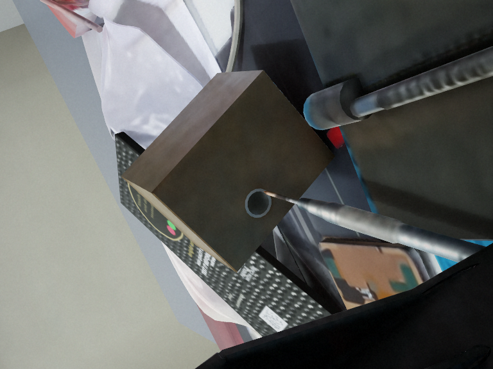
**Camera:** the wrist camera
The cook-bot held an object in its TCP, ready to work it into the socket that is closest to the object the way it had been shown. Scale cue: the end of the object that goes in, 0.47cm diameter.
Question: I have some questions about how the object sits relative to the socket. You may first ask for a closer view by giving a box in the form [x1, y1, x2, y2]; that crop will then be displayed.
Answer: [220, 140, 320, 240]
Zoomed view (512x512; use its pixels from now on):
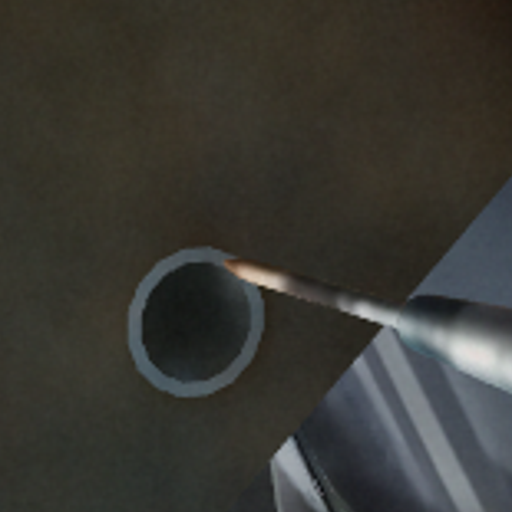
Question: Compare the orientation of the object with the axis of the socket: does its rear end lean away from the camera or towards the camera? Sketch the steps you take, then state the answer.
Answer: If it were straight, the object would be seen about 29° from end-on
It's seen about 34° from end-on
Its rear end leans 34 - 29 = 5° away from the camera, so its leading end points towards the camera
Answer: away
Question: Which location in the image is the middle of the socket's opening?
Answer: (196,322)
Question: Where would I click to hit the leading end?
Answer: (226,262)
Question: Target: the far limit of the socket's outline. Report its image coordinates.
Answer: (247,340)
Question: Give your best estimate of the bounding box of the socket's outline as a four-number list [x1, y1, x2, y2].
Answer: [141, 261, 250, 382]
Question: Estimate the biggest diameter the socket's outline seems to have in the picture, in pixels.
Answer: 124 px
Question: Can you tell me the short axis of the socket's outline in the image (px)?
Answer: 107 px
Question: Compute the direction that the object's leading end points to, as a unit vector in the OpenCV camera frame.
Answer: [-0.52, -0.15, 0.84]
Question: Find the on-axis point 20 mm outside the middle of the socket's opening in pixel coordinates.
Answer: (324,371)
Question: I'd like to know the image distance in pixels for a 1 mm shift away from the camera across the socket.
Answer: 11.4
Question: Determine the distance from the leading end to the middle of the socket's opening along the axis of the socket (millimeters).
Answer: 2.0 mm
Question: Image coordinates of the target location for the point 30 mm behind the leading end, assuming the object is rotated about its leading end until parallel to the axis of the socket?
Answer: (432,333)
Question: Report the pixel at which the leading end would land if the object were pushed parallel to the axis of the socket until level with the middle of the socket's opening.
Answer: (213,258)
